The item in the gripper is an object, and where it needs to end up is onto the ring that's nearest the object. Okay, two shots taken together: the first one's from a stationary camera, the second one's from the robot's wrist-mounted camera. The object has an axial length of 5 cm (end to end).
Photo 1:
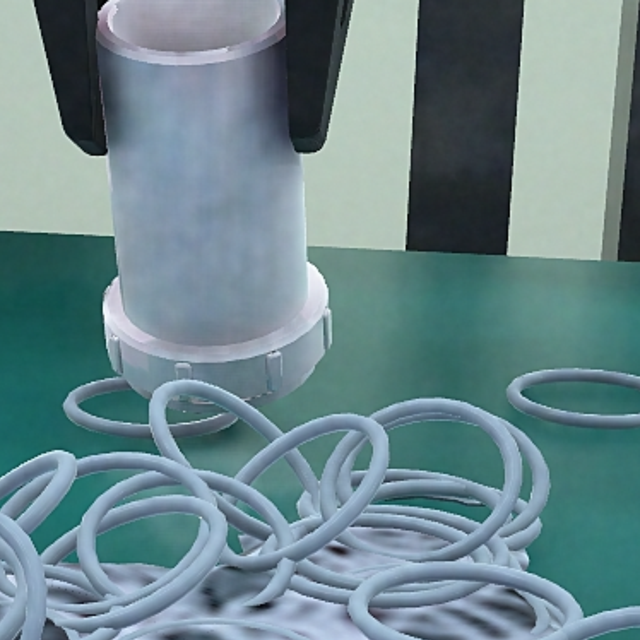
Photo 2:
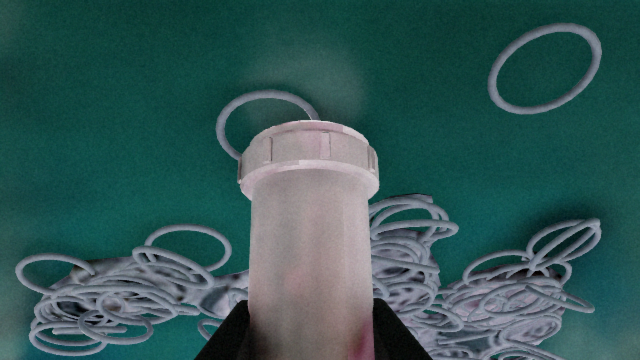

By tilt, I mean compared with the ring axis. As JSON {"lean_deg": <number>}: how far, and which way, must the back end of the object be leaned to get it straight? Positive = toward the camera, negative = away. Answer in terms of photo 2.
{"lean_deg": 19}

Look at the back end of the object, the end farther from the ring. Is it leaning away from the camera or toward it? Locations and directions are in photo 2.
Away

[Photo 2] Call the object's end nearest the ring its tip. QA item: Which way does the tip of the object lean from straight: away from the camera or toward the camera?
The tip leans 19° toward the camera.

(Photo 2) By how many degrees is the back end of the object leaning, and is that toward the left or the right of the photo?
3°, toward the left.

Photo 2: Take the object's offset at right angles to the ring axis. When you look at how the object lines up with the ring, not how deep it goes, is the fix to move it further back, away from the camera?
Yes

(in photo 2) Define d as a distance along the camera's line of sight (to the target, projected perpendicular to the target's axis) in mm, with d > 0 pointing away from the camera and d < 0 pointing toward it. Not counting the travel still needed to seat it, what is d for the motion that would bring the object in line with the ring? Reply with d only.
0.8

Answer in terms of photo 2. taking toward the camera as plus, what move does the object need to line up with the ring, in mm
-0.8 mm

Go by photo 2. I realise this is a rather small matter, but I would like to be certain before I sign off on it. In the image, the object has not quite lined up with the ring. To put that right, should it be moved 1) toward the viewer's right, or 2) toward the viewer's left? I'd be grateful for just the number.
2

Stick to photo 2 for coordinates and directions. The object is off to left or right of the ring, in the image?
Right
